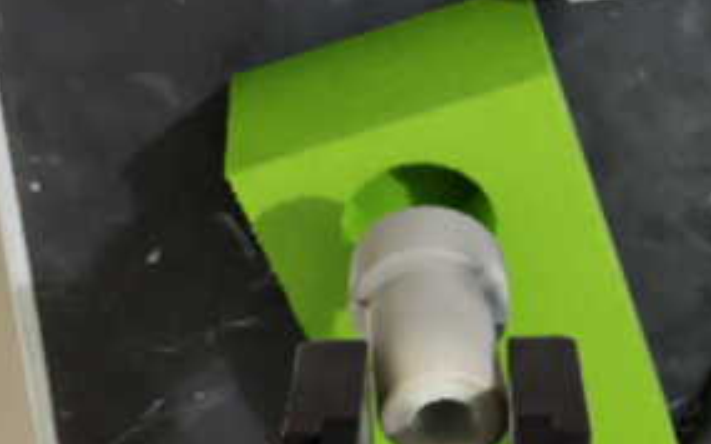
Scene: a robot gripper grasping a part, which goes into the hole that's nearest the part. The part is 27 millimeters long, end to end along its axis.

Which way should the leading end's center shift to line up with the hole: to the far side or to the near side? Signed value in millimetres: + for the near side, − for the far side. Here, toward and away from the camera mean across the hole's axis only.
-9.3
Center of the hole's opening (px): (418, 228)
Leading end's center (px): (428, 267)
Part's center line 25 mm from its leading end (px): (426, 403)
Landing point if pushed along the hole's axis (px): (418, 175)
